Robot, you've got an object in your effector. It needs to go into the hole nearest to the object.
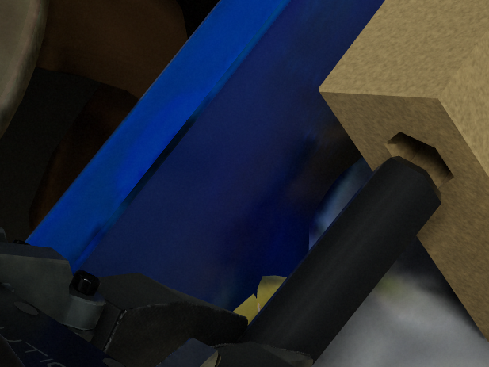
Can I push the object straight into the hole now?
No. Swing the object's back end 3° right and 2° toward the camera, pivoting on its leading end. Move the object 1.5 mm left and 0.7 mm toward the camera. Then push it straight in.
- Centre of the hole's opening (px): (419, 160)
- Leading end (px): (414, 178)
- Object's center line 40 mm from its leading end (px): (306, 312)
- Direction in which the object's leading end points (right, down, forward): [0.58, -0.69, 0.43]
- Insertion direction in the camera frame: [0.53, -0.70, 0.47]
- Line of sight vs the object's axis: 64°
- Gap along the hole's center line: 4.0 mm
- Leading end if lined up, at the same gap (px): (409, 173)
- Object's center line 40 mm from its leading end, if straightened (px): (315, 315)
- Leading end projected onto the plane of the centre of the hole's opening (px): (423, 165)
